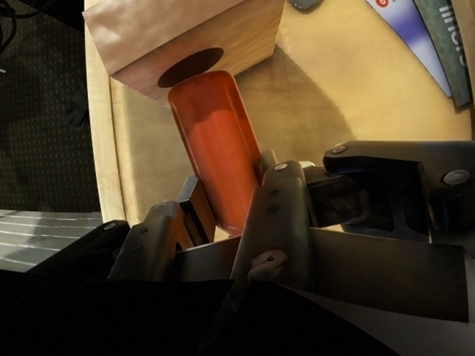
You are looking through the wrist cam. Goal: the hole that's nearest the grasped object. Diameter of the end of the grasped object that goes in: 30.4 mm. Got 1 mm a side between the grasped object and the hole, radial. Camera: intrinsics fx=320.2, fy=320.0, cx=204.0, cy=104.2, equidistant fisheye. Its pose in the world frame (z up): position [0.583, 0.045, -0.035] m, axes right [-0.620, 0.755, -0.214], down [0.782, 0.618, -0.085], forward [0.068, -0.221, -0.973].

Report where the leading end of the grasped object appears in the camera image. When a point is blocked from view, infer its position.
[197, 79]
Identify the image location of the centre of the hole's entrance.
[191, 68]
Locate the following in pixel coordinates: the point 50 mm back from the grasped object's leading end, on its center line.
[235, 187]
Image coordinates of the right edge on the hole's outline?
[224, 50]
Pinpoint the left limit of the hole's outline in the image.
[158, 86]
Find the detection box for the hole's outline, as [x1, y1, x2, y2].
[157, 47, 224, 87]
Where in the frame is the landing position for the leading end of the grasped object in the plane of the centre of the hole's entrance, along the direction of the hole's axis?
[192, 70]
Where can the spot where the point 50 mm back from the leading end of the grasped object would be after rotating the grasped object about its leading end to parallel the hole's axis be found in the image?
[252, 181]
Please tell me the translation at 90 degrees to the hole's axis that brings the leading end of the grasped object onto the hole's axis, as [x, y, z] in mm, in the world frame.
[-0.3, 0.1, 3.2]
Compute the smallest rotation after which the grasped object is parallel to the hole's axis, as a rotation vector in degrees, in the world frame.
[4, -2, 9]
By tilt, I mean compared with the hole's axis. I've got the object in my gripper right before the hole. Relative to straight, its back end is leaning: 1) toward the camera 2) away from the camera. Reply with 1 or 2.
2
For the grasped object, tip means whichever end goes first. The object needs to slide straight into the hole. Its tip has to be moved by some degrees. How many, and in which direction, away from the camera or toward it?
6 degrees, away from the camera.
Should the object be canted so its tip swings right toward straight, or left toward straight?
Left
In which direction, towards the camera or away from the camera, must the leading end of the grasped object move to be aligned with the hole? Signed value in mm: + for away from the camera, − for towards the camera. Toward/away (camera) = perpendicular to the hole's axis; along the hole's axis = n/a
-3.3
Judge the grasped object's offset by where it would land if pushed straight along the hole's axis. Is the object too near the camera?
No
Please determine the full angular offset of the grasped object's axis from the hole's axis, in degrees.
10°
